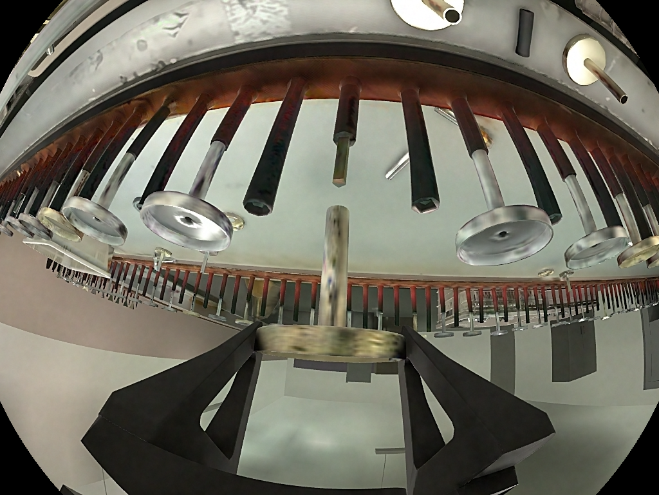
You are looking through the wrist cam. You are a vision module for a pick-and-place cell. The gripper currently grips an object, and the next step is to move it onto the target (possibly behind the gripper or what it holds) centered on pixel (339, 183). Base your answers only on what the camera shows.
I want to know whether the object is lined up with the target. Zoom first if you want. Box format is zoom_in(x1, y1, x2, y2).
zoom_in(270, 160, 380, 270)
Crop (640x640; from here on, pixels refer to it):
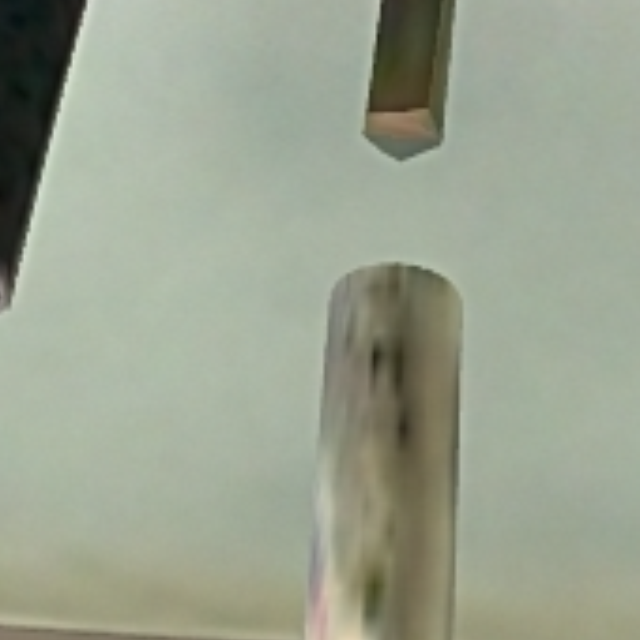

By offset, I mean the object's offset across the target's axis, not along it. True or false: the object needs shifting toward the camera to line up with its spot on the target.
False

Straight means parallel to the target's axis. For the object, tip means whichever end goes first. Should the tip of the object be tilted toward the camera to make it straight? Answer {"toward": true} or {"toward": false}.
{"toward": true}

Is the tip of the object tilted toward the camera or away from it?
away

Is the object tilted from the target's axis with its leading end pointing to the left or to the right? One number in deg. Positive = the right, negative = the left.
-1.1

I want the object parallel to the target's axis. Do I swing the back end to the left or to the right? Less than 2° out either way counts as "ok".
ok
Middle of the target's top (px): (403, 137)
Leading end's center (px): (395, 303)
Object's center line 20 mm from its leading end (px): (385, 490)
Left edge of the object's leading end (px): (329, 299)
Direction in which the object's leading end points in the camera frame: [0.06, -0.88, 0.47]
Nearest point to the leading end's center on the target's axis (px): (389, 313)
